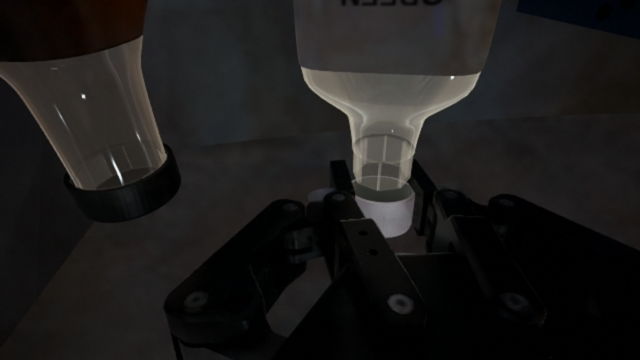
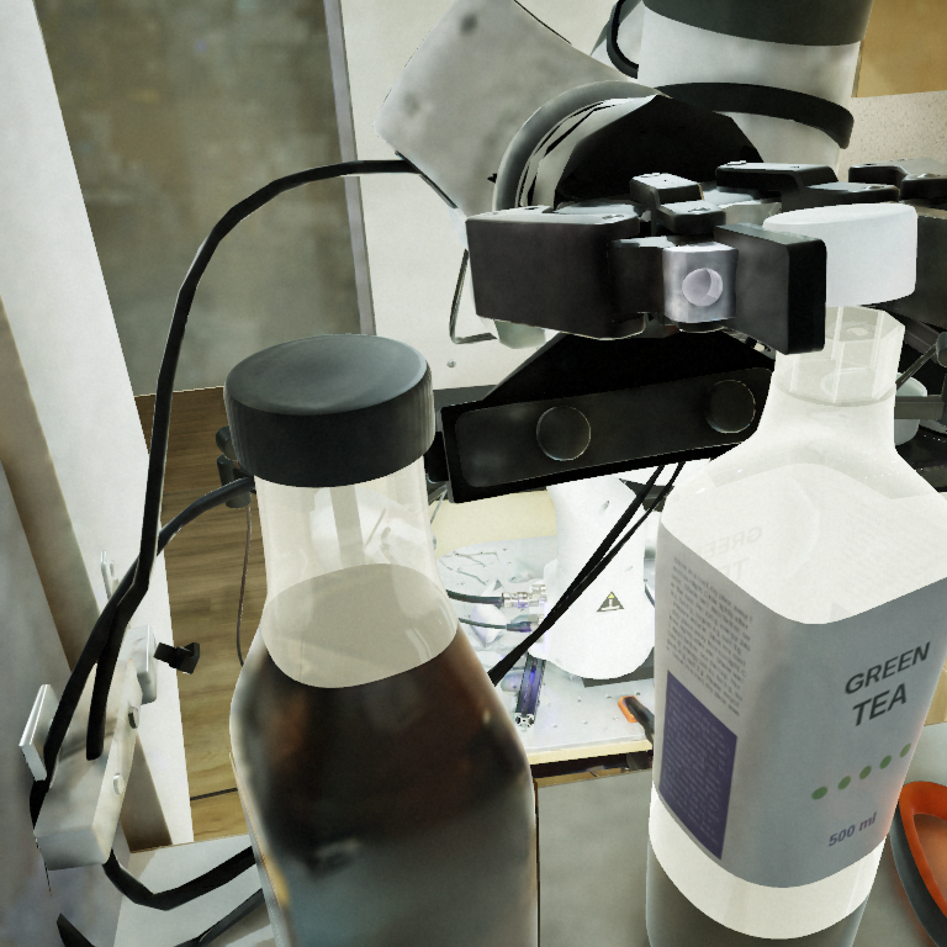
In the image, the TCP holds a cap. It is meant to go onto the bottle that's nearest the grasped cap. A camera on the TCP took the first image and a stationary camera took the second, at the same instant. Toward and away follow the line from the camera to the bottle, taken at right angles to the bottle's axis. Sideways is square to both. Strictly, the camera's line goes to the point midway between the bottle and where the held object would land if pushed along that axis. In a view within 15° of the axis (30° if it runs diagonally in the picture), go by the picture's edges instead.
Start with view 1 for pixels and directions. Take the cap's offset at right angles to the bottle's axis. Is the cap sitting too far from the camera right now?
No

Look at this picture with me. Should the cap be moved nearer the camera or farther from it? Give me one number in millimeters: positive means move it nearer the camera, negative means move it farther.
-3 mm

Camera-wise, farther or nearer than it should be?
Nearer

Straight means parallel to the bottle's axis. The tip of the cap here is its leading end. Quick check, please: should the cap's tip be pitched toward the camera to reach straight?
Yes

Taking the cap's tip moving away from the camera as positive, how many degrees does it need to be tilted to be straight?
-11.2°

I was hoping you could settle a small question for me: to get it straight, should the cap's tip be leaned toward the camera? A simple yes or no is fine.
Yes
